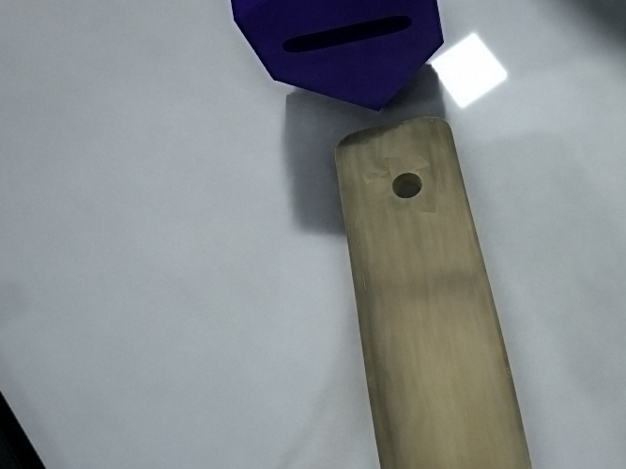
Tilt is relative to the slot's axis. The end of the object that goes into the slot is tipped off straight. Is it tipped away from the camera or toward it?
away
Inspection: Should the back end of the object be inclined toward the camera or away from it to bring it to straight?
The back end should be inclined 15° away from the camera.
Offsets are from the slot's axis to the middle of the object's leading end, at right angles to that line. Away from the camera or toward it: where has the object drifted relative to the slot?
Away from it
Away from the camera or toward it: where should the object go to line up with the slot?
Toward it
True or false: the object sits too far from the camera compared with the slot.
True
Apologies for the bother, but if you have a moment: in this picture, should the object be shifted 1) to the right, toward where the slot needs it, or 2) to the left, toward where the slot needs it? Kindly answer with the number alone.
2
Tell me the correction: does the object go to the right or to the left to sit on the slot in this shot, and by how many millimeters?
To the left, 5.2 millimeters
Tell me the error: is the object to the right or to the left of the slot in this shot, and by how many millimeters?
To the right, 5.2 millimeters
